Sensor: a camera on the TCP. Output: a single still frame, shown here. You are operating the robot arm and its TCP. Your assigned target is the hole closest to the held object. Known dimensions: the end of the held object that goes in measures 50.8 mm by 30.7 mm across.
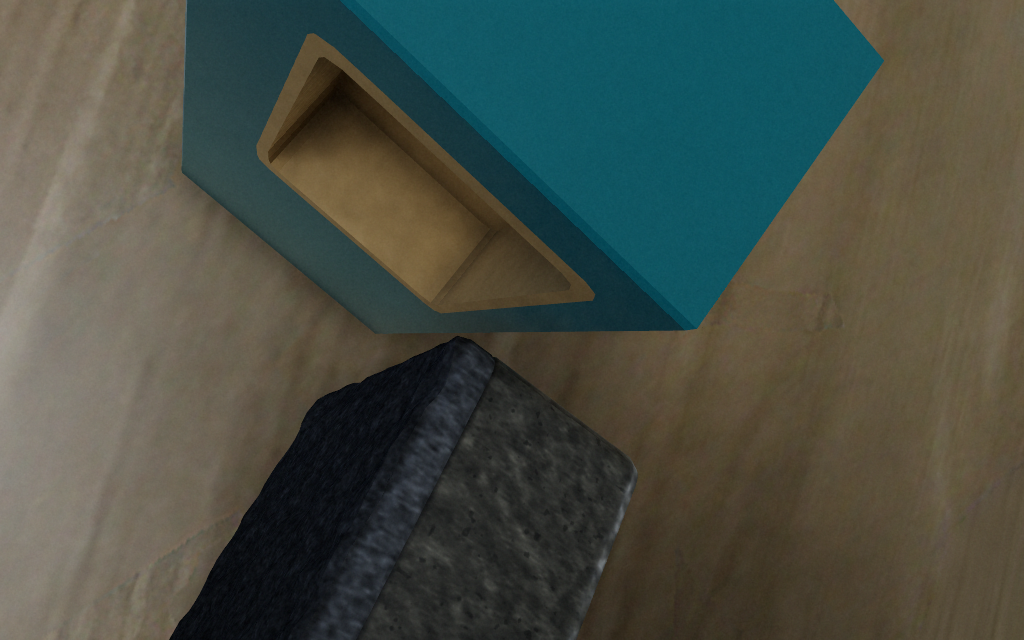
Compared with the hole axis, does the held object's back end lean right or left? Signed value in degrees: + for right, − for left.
+8

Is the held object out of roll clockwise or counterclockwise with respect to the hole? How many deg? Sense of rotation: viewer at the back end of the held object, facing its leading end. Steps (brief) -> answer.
Across its leading end, its midline runs from (381, 362) to (539, 474)
Matched to the hole, that would run from (380, 363) to (541, 474)
So it's rolled about 1° clockwise
Final answer: Clockwise, 1 deg

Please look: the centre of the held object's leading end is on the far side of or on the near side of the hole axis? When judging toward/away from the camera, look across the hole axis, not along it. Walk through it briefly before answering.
Leading end at (463, 420), hole at (391, 212)
Gap along the axis ≈ 13.8 mm
Pushed straight in, it lands at (520, 346)
Its miss has a component of 24.2 px to the far side
Scale that way ≈ 1.74 px/mm
Offset = 24.2 / 1.74 = 13.9 mm
Final answer: Far side

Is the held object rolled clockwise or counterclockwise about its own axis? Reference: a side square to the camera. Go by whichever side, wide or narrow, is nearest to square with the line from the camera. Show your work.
Across its leading end, its midline runs from (381, 362) to (539, 474)
Square to the camera, that would run from (372, 373) to (555, 467)
So it's rolled about 22° clockwise
Final answer: Clockwise

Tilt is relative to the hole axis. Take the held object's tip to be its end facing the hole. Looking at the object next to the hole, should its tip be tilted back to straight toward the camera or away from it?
Its tip should be tilted back toward the camera.

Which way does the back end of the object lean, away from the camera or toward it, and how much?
Toward the camera, 15 degrees.

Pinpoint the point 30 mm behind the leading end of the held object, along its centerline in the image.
(361, 619)

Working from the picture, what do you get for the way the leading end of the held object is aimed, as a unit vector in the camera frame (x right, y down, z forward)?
[0.40, -0.79, 0.47]

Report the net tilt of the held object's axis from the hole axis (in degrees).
17 deg
